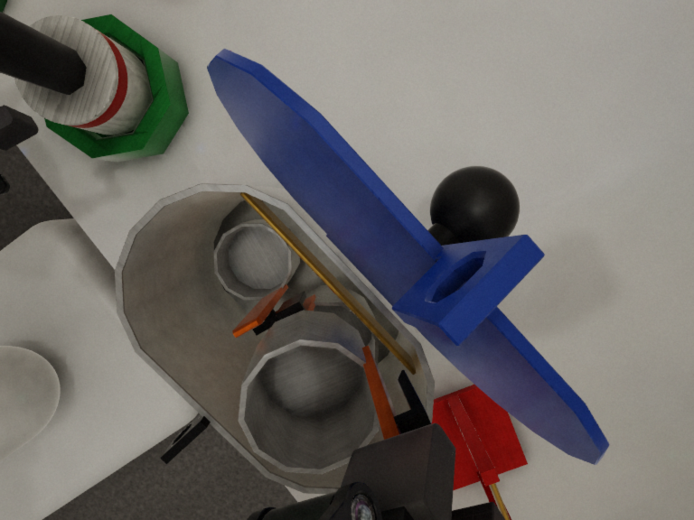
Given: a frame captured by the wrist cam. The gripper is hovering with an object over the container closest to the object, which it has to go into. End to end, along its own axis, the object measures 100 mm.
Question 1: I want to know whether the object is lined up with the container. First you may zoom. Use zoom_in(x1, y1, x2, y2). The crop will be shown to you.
zoom_in(120, 130, 510, 520)
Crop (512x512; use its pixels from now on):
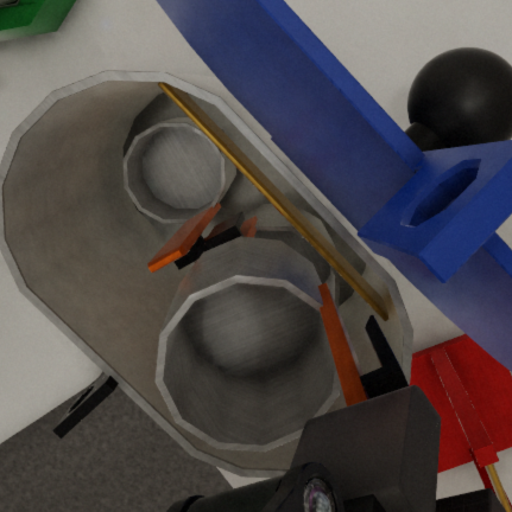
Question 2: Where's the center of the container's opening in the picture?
[273, 290]
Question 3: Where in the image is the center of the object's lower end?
[252, 309]
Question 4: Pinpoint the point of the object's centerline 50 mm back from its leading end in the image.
[250, 396]
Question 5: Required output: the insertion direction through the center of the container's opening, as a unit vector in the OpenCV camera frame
[0.02, -0.15, 0.99]
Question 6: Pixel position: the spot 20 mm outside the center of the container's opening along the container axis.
[269, 308]
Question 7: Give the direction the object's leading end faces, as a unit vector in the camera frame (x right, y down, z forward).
[-0.07, -0.14, 0.99]
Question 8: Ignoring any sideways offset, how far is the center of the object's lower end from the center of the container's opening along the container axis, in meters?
0.070 m
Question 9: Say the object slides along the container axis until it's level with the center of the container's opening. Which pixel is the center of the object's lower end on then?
[268, 245]
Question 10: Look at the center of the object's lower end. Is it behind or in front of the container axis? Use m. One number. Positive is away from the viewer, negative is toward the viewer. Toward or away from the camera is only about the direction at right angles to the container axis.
-0.019
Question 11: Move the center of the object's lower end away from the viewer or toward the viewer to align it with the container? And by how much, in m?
away, 0.019 m
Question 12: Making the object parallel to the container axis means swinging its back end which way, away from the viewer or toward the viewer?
away
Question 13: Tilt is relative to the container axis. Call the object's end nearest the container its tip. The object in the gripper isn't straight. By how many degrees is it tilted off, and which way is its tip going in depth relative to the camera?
2°, tip away from the camera
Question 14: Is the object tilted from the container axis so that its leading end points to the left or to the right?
left
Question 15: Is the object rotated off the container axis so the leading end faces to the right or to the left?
left
